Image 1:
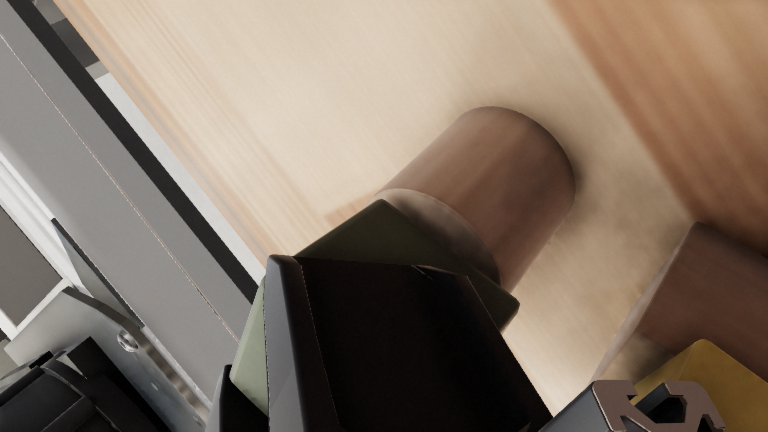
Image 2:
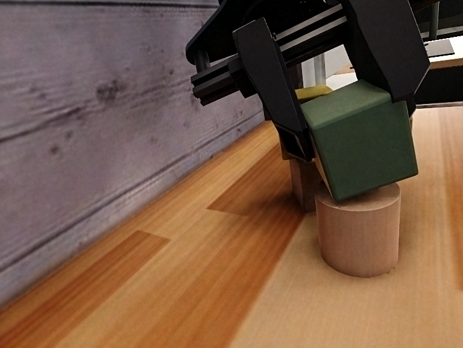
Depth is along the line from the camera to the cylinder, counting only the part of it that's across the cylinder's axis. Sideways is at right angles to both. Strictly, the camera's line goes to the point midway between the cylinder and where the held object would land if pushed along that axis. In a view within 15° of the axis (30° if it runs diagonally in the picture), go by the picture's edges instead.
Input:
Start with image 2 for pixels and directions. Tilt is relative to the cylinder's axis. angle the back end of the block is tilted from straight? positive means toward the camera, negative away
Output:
+5°
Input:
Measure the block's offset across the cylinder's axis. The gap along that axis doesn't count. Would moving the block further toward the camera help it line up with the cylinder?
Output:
Yes
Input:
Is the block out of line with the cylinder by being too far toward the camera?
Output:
No
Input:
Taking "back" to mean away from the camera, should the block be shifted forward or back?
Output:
forward
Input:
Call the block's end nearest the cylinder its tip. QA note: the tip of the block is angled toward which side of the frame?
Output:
Right
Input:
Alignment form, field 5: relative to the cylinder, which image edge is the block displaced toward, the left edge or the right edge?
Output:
Right edge
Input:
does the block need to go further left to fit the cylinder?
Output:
yes
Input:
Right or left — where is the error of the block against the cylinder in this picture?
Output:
Right
